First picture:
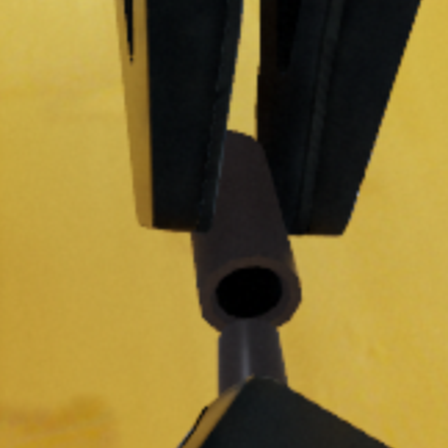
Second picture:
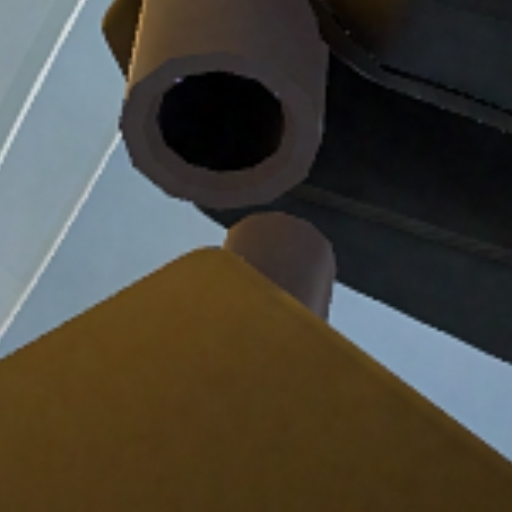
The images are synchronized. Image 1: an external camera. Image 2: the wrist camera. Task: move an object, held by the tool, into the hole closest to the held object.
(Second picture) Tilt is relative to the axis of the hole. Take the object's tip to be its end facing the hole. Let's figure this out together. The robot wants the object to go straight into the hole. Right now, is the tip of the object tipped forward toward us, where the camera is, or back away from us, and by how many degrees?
Back away from us, 4 degrees.
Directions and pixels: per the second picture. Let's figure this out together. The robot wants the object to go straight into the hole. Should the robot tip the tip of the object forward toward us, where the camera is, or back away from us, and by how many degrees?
Forward toward us, 4 degrees.
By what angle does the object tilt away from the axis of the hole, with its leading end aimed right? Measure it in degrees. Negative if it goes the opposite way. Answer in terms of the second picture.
7
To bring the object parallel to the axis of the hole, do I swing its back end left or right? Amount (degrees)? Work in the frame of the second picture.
right, 7 deg
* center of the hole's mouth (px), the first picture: (251, 297)
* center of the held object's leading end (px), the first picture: (248, 339)
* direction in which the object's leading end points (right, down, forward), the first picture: [-0.08, -0.61, 0.79]
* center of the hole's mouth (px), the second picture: (220, 132)
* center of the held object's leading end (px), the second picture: (278, 260)
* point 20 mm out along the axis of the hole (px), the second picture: (169, 494)
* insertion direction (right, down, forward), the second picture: [0.05, -0.56, 0.83]
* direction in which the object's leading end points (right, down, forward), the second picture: [0.16, -0.48, 0.86]
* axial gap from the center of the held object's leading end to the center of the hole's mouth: 8 mm
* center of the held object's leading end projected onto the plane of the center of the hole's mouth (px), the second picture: (290, 138)
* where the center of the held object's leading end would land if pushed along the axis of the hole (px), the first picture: (238, 271)
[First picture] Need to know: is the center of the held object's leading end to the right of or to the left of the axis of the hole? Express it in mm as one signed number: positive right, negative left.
-1
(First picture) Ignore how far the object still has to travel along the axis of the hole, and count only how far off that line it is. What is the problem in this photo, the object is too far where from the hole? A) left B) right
A
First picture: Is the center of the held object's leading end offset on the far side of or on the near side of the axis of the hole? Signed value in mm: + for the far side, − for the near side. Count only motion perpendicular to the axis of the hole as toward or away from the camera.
-3
